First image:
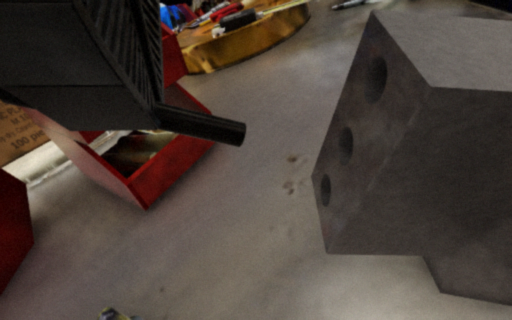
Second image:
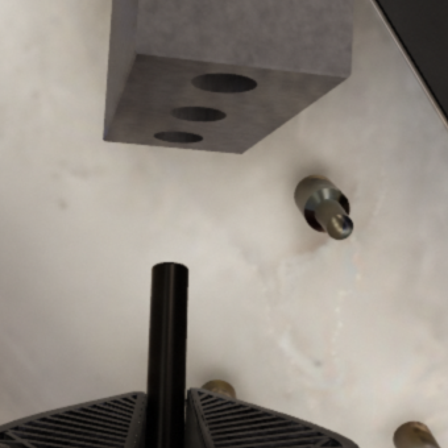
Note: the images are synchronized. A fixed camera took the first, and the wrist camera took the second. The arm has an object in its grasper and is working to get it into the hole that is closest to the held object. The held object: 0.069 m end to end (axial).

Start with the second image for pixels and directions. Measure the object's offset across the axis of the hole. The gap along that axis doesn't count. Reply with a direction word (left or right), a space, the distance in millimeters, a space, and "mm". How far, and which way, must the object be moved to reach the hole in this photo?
right 4 mm
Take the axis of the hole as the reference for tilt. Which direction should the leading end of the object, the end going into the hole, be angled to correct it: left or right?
right
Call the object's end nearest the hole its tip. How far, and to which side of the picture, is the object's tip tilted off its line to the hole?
1.5° to the left
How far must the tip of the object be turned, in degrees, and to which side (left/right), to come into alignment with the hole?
1.5 degrees, right
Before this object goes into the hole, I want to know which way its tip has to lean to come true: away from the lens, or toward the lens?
Toward the lens
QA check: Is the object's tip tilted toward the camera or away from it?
The tip is tilted 13.0° away from the camera.
